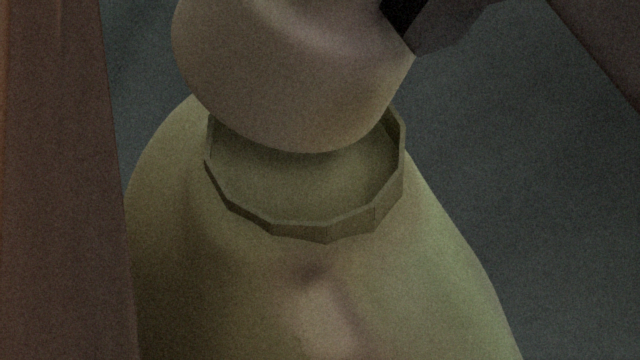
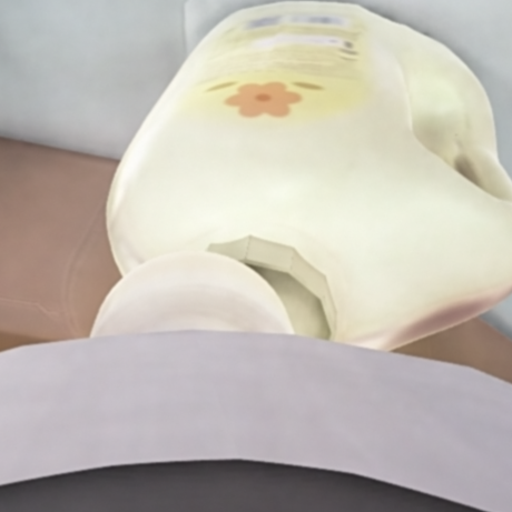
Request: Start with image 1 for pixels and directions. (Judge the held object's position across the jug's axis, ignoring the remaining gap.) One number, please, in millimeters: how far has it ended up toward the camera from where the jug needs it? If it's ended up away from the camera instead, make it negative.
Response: -14 mm
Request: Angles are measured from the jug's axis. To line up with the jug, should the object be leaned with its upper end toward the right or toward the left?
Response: Its upper end should be leaned toward the left.
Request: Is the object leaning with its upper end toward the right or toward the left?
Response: Its upper end is leaning toward the right.
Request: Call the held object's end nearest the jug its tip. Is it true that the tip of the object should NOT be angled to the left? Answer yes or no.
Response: yes
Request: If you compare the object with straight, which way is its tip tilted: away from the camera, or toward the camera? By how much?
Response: Toward the camera, 3 degrees
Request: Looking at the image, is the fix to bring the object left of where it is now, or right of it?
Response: The fix is to bring it right.
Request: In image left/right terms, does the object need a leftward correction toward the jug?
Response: No
